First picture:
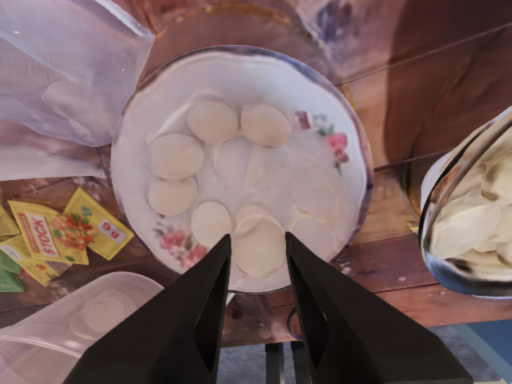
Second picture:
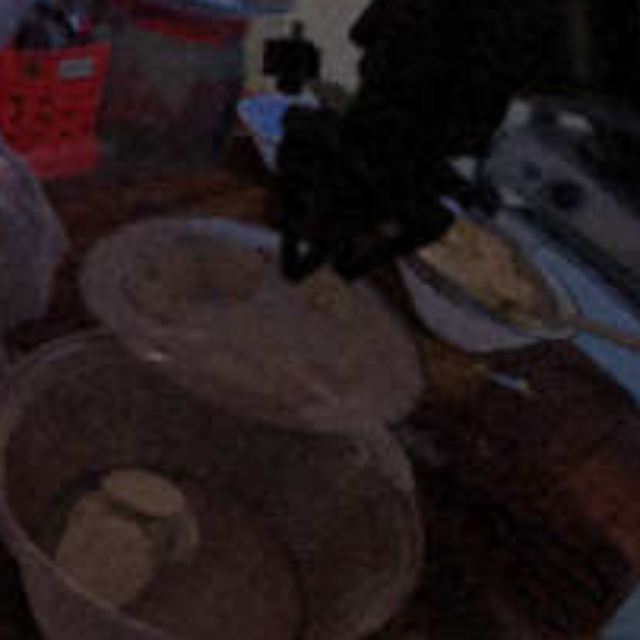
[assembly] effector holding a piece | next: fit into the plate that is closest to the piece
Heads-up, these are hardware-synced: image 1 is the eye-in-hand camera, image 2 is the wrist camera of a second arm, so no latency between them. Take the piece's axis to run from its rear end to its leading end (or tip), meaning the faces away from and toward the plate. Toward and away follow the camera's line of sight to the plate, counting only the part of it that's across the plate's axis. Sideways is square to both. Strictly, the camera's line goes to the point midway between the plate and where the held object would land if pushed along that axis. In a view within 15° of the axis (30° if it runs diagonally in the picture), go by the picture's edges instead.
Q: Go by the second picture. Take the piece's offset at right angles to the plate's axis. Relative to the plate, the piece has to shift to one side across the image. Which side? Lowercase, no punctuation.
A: left
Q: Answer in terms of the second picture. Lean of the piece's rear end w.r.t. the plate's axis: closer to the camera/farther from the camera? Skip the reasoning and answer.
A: Closer
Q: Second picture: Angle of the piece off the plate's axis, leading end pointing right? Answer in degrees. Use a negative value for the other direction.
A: -6
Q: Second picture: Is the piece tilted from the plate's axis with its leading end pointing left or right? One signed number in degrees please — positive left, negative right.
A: 6
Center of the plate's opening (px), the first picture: (238,209)
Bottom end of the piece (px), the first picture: (258,246)
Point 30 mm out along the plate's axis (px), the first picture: (230,228)
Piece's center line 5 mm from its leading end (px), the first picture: (258,251)
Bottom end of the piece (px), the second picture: (319,290)
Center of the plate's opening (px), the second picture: (266,314)
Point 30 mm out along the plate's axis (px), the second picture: (279,275)
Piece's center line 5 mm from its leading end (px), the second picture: (322,284)
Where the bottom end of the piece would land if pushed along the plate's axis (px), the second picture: (305,328)
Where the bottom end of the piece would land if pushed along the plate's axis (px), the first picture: (259,225)
